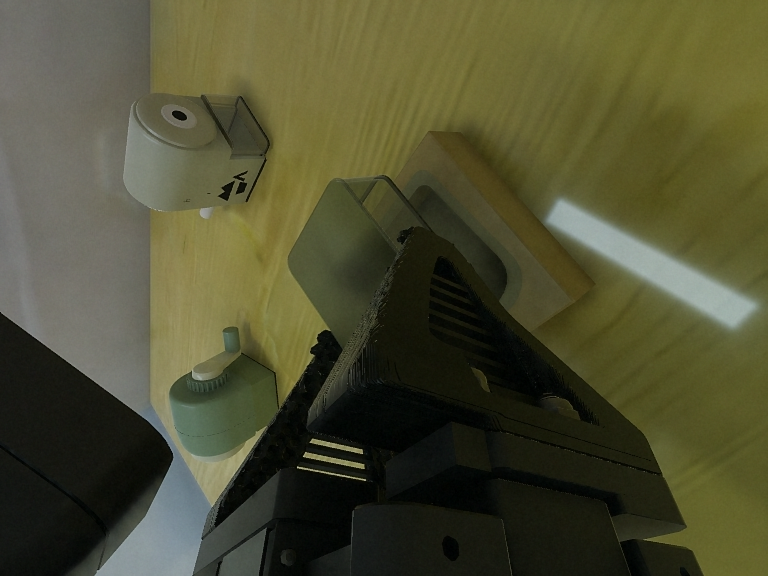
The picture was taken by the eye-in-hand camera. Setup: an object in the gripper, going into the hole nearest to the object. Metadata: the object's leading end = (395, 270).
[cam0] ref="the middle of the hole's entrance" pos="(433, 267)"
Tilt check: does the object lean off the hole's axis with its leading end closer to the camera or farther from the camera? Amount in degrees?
farther, 1 deg
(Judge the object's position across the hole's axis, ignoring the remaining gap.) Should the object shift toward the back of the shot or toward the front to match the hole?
Toward the back
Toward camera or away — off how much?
6.8 mm toward the camera.
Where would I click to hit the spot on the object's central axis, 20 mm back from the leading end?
(359, 283)
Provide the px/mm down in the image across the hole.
2.2
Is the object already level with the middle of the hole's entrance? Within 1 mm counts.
no
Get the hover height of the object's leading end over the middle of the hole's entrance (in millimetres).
32.2 mm
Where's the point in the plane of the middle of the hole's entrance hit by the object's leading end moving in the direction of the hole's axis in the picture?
(441, 254)
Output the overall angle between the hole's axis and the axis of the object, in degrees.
1 deg
